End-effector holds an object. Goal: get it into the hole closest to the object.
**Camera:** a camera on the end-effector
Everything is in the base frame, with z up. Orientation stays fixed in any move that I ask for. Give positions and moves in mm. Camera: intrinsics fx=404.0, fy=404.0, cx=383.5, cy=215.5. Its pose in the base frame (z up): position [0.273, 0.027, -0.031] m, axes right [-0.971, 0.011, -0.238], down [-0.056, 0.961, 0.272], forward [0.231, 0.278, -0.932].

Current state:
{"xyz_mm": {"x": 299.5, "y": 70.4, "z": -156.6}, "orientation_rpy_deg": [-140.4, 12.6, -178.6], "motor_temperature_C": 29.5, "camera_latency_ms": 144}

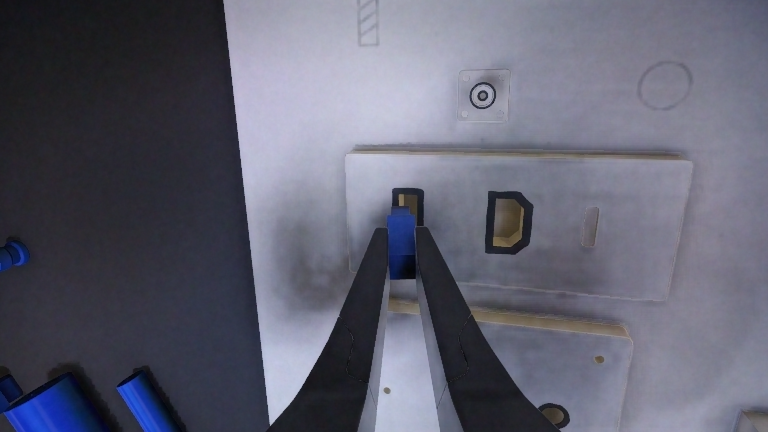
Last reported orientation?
[-140.4, 12.6, -178.6]
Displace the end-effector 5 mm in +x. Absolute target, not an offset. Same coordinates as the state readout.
{"x": 304.5, "y": 70.4, "z": -156.6}
